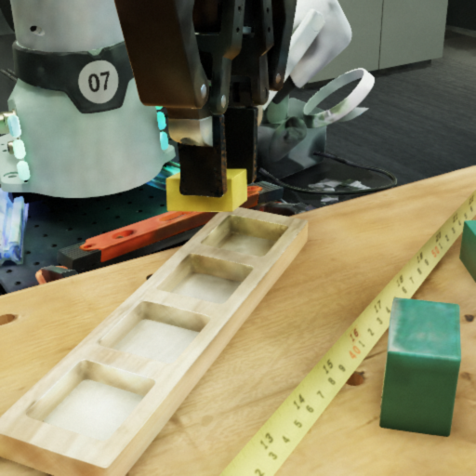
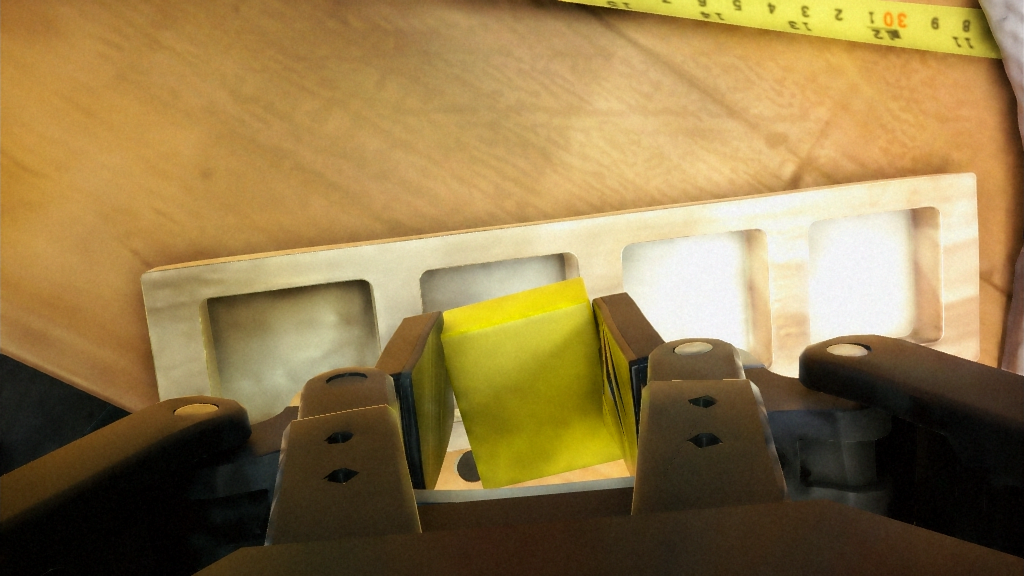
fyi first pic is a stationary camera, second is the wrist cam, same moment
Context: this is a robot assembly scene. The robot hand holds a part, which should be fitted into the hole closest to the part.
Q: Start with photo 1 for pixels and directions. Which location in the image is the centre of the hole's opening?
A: (205, 277)
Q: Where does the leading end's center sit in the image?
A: (208, 205)
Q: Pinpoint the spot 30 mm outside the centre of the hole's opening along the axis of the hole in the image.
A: (203, 224)
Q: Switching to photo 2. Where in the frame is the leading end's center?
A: (533, 367)
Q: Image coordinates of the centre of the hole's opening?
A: (506, 337)
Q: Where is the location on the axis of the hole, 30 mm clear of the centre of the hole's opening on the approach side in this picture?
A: (533, 366)
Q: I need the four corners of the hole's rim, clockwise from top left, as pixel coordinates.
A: (417, 271), (576, 250), (590, 399), (436, 424)
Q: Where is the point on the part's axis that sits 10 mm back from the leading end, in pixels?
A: (534, 387)
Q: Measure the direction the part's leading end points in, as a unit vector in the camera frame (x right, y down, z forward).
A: [0.00, -0.28, 0.96]
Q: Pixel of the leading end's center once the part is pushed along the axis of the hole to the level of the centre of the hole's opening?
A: (497, 329)
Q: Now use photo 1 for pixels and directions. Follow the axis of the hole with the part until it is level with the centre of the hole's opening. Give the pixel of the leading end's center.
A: (211, 276)
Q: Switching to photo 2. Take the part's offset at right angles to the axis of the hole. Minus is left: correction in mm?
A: 2.2 mm
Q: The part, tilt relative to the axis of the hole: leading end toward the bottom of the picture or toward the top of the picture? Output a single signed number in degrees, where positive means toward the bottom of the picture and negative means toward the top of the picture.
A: -8
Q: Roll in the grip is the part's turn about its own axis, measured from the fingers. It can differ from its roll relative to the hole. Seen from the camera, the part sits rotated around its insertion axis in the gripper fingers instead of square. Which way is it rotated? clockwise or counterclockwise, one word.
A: counterclockwise
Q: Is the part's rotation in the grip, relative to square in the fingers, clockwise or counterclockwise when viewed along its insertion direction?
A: Counterclockwise
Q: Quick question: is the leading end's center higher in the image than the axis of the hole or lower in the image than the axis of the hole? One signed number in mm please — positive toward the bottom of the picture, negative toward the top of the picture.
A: -2.0
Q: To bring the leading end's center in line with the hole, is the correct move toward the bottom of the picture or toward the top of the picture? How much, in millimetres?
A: 2.0 mm down
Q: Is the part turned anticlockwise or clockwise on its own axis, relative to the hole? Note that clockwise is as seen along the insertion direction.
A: Anticlockwise
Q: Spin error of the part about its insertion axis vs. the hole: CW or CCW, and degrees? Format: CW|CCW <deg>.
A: CCW 10
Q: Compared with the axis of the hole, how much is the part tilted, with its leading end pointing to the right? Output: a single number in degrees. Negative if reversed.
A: +11
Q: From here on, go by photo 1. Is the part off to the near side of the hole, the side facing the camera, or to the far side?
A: far
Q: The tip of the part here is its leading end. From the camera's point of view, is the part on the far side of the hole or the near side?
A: The far side
